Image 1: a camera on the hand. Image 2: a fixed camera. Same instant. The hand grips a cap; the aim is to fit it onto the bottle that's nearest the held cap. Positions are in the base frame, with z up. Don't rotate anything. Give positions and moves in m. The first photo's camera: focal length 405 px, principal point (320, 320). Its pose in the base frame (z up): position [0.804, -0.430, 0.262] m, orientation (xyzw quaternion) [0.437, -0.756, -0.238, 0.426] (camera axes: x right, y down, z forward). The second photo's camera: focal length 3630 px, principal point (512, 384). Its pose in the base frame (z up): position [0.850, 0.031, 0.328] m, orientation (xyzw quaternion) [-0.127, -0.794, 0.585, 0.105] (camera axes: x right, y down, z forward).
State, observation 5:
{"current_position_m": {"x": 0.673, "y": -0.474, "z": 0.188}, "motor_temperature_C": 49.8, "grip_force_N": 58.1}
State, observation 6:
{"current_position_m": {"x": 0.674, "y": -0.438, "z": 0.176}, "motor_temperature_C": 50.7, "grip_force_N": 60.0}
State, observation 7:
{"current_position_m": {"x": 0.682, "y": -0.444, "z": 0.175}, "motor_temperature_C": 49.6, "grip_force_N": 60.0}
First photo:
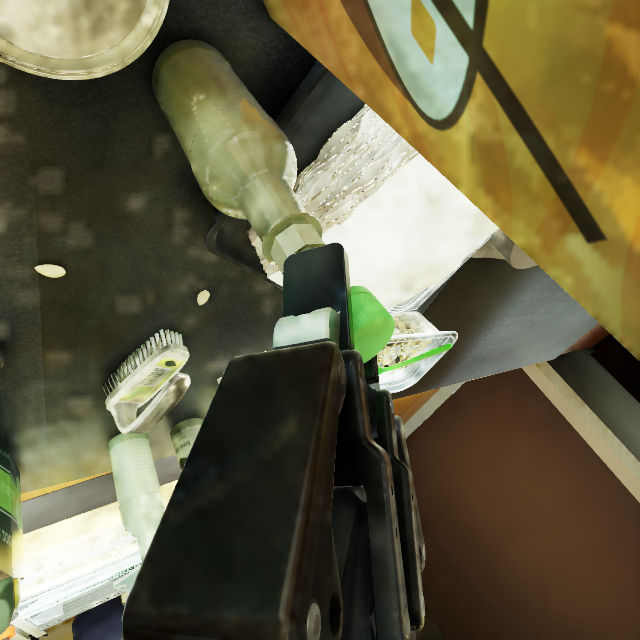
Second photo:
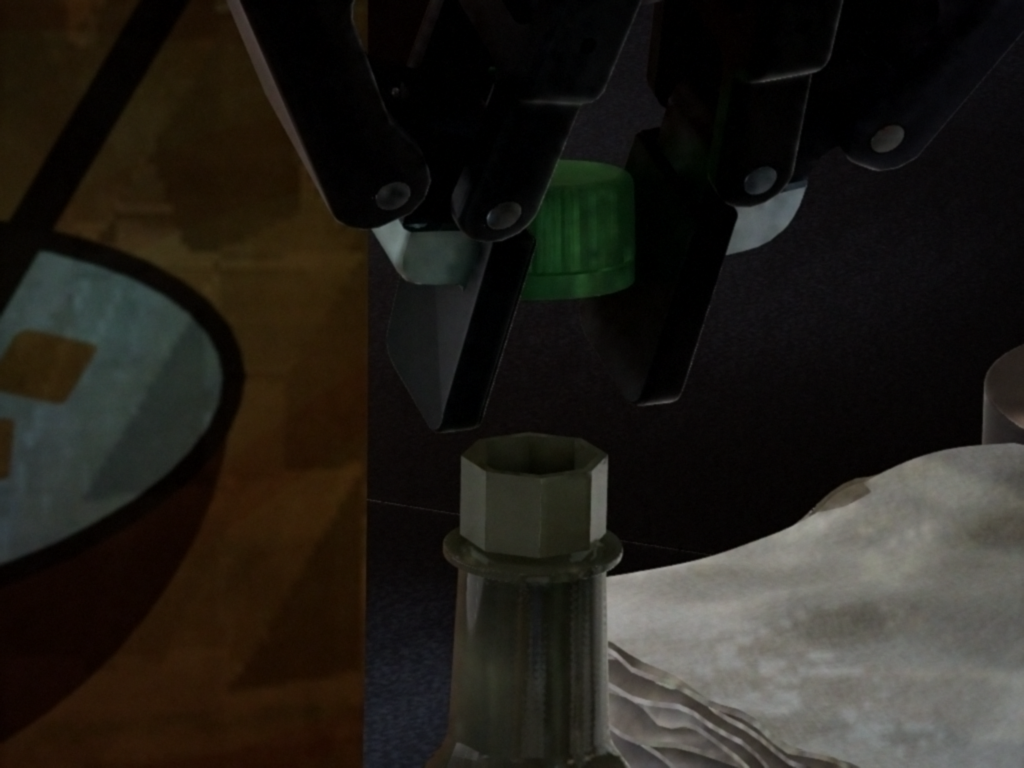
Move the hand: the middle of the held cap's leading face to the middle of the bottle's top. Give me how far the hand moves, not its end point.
{"x": 0.001, "y": 0.000, "z": -0.026}
